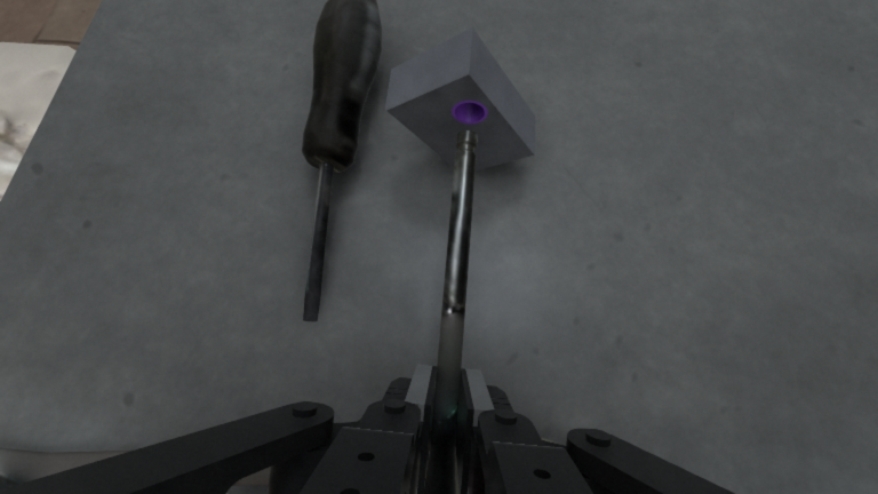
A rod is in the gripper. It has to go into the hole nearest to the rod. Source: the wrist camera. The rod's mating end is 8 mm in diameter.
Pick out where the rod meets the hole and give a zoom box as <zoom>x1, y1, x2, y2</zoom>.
<zoom>410, 90, 540, 220</zoom>
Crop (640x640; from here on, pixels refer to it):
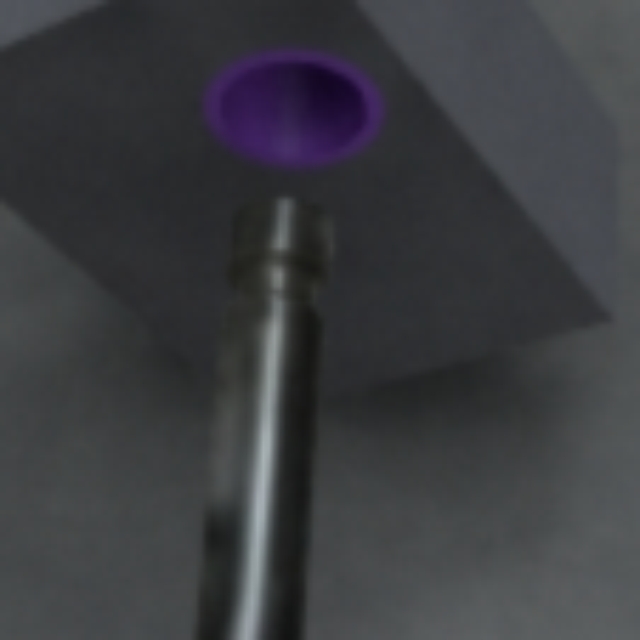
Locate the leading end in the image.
[281, 221]
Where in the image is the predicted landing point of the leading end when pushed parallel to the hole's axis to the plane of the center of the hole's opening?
[290, 114]
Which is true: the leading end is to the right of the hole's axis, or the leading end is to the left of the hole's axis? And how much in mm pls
0 mm
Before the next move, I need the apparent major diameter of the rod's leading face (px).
103
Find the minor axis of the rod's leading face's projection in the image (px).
56
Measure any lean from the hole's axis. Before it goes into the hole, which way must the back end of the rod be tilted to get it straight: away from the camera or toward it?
The back end must be tilted 3.7° toward the camera.
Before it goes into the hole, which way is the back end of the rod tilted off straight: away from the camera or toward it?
The back end is tilted 3.7° away from the camera.
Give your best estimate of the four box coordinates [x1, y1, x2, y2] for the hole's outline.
[220, 61, 367, 157]
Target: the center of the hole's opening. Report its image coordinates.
[293, 110]
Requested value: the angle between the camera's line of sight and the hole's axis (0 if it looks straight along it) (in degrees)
51.9
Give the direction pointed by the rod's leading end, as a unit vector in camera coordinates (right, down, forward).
[0.09, -0.96, 0.26]
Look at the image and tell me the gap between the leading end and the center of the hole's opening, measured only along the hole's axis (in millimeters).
10
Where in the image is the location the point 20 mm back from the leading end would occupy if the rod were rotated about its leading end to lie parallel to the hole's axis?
[264, 450]
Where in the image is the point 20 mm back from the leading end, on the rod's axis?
[263, 457]
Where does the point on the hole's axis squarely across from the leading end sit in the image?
[285, 217]
